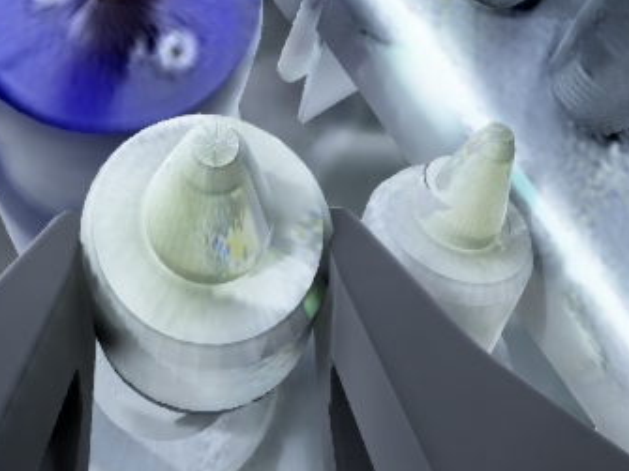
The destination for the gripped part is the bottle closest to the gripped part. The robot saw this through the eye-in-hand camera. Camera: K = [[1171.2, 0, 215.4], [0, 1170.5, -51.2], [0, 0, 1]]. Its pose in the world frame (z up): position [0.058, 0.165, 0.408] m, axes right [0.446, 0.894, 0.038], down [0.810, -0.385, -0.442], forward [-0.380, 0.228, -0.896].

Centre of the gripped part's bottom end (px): (200, 299)
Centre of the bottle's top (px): (164, 334)
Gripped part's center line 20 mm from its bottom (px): (202, 229)
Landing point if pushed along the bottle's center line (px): (193, 342)
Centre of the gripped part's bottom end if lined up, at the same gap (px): (164, 289)
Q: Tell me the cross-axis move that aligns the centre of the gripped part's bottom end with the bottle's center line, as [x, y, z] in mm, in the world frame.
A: [-2.5, -2.9, 0.0]
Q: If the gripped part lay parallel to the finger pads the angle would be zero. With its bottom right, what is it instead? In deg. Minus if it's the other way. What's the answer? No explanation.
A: -1
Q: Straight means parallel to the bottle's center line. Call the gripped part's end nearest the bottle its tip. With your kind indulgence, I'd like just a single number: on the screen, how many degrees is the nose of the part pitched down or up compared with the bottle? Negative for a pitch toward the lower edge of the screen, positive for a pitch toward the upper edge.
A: -7°
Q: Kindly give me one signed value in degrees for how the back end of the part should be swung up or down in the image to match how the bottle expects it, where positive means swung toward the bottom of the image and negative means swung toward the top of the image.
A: +7°
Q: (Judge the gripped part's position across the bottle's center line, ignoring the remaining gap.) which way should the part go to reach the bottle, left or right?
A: left
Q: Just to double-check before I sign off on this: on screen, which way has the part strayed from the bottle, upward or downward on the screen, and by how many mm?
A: Downward, 1 mm
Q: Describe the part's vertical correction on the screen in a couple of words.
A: Move it up
